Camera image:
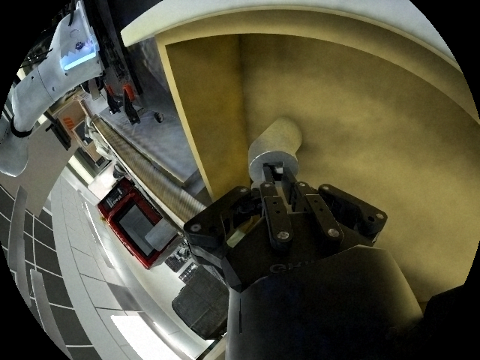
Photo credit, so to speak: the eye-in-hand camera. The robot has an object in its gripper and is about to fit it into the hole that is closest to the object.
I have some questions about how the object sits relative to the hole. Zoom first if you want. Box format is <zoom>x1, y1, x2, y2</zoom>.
<zoom>220, 120, 320, 220</zoom>
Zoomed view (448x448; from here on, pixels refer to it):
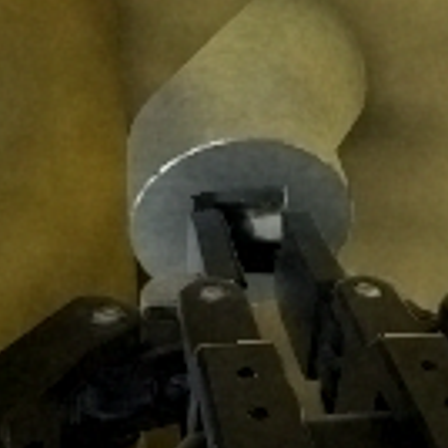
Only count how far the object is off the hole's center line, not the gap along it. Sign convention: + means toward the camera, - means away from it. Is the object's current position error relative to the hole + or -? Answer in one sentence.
The error is +.
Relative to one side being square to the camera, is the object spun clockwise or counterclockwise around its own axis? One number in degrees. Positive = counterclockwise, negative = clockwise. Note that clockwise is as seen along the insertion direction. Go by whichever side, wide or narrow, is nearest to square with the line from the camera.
-14
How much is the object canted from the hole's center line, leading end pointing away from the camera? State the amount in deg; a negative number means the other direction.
4
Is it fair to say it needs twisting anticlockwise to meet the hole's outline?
Yes
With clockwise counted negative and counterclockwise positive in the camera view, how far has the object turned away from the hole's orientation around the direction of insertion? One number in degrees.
-9°
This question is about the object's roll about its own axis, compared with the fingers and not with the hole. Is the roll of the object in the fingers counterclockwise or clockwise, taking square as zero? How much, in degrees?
Clockwise, 1°
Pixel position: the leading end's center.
[246, 237]
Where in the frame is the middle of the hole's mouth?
[243, 230]
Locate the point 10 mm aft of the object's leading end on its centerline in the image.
[251, 265]
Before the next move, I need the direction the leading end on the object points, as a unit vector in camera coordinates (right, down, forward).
[0.05, -0.67, 0.74]
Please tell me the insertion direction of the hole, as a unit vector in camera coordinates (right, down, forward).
[0.02, -0.72, 0.69]
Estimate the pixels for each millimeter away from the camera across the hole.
3.0
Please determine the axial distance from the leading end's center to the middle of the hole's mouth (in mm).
4.1 mm
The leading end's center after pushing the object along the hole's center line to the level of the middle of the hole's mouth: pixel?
[244, 225]
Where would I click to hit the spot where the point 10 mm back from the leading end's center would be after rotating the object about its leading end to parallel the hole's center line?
[252, 268]
